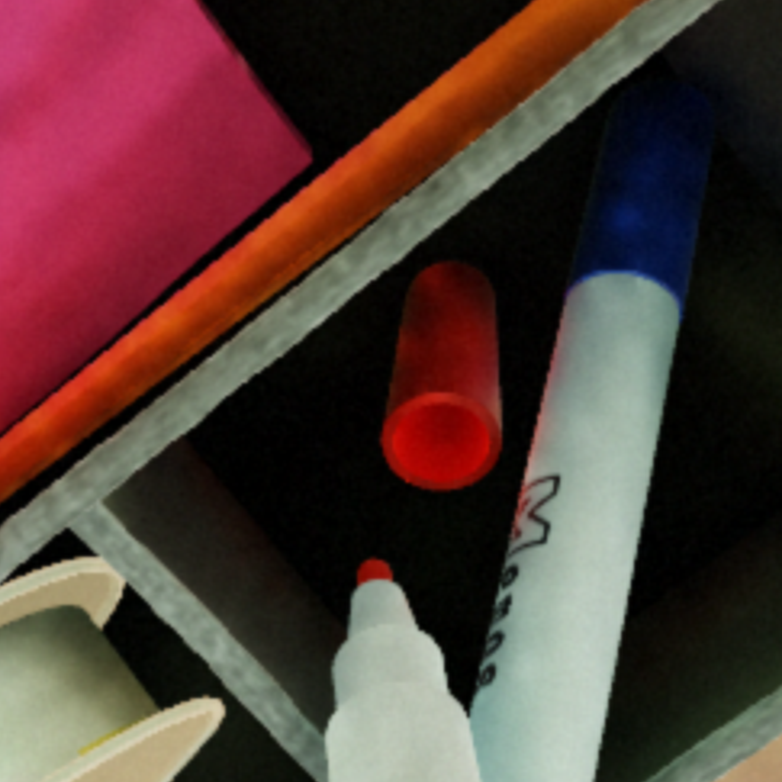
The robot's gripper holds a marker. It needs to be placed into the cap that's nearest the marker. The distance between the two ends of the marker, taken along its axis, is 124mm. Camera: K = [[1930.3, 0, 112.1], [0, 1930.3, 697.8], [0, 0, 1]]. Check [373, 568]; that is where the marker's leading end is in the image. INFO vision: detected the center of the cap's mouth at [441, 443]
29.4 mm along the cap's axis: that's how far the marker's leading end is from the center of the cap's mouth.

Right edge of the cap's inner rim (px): [489, 445]
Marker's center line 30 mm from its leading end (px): [398, 740]
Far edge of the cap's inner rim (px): [437, 481]
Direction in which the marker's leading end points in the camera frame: [0.02, -0.65, 0.76]
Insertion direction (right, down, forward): [0.16, -0.67, 0.72]
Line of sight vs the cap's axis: 35°
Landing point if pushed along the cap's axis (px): [387, 425]
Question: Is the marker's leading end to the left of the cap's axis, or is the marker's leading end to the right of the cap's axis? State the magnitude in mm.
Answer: Left, 7.0 mm
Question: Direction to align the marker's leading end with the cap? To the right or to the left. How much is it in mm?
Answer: Right, 7.0 mm
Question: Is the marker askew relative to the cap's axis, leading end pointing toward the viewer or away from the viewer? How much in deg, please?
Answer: Away, 2°
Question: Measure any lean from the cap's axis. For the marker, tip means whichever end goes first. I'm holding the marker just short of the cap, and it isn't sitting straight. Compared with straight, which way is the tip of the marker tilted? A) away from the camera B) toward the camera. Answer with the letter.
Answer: A
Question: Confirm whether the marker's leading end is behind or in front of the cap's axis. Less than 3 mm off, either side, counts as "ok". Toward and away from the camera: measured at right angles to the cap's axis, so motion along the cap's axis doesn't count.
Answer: ok
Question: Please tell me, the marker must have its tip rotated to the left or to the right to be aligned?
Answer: To the right.
